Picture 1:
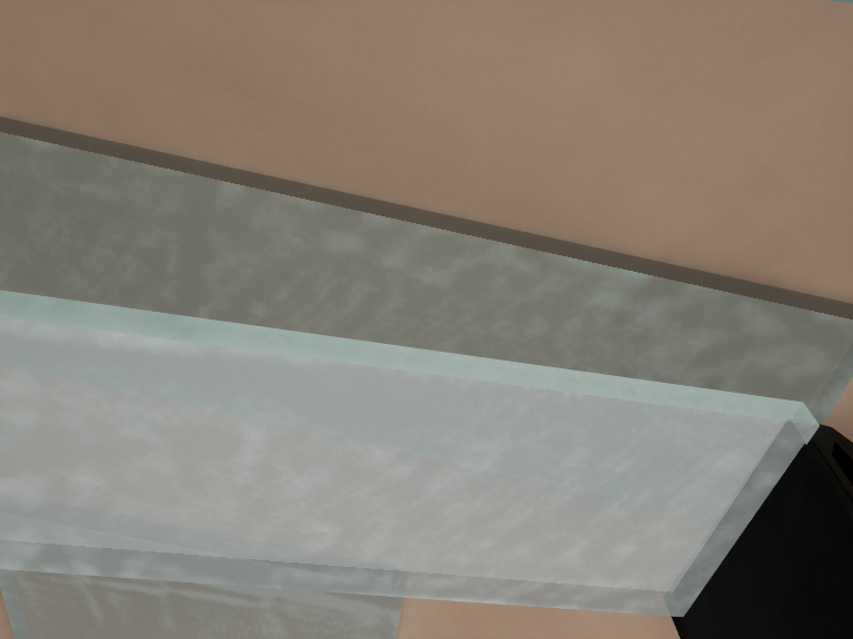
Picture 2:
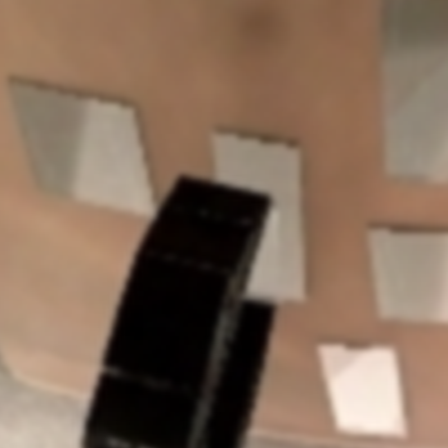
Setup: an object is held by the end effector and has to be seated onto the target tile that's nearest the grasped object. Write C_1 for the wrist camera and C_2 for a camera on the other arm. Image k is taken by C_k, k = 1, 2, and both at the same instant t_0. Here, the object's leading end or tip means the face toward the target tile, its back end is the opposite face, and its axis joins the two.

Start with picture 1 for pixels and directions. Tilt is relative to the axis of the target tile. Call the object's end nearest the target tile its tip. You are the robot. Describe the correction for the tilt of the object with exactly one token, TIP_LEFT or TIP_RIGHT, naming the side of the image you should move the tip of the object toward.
TIP_RIGHT
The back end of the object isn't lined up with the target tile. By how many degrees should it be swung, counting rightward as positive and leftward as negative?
-13°
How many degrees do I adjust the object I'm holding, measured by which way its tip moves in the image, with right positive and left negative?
13°
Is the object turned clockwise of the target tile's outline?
Yes.
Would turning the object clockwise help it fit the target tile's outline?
No.
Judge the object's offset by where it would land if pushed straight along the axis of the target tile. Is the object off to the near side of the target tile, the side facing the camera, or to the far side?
far
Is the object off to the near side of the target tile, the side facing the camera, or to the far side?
far
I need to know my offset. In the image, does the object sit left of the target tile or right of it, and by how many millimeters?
Left of it, 0.8 mm
